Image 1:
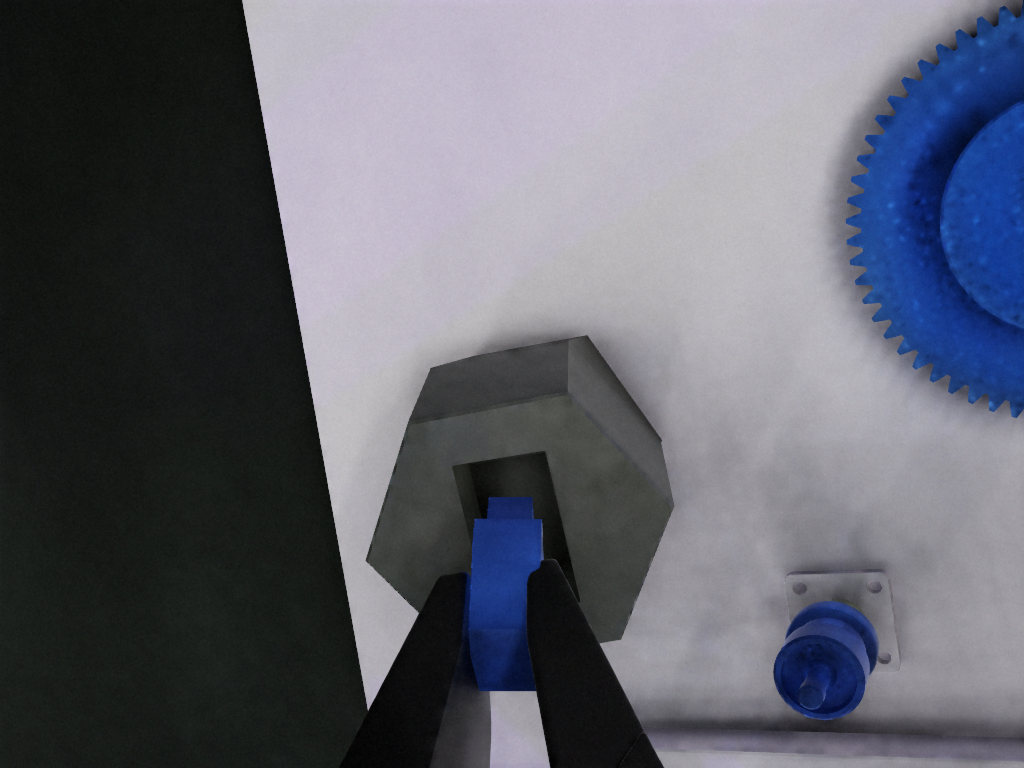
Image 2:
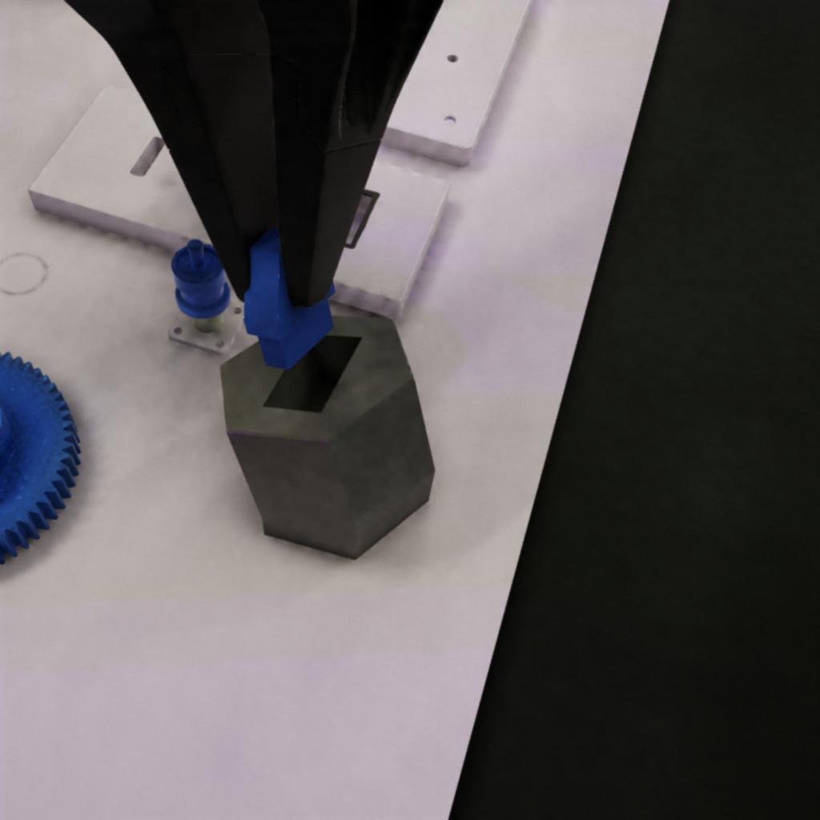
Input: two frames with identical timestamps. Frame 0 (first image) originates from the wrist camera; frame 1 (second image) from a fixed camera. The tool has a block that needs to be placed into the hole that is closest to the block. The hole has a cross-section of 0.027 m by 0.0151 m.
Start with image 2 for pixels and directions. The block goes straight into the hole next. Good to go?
No. Tilt the block's rear end 3° to the left and 5° toward the viewer, pivoting on its leading end. Turn it 10° anticlockwise, as seen from its rear end. Then guide it straight in.
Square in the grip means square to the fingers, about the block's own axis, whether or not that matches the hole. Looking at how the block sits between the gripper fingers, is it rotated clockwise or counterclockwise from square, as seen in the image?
Clockwise
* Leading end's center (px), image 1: (513, 551)
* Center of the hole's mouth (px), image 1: (517, 535)
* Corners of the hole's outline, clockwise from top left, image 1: (451, 465), (546, 448), (580, 602), (489, 617)
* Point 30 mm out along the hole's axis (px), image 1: (506, 632)
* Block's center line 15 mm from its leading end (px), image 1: (509, 608)
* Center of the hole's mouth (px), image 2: (313, 371)
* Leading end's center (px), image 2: (300, 345)
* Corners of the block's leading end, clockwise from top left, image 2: (264, 365), (311, 322), (334, 326), (288, 370)
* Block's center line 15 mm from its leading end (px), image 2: (286, 287)
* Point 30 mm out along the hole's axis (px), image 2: (279, 263)
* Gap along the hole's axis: 8.8 mm
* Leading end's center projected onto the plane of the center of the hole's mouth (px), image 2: (309, 375)
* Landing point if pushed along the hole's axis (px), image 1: (516, 526)
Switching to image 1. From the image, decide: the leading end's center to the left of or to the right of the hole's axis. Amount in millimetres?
Left, 0.3 mm
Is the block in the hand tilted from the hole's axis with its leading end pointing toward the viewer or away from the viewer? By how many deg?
Toward, 6°
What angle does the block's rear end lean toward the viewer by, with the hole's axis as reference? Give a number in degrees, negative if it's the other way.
-6
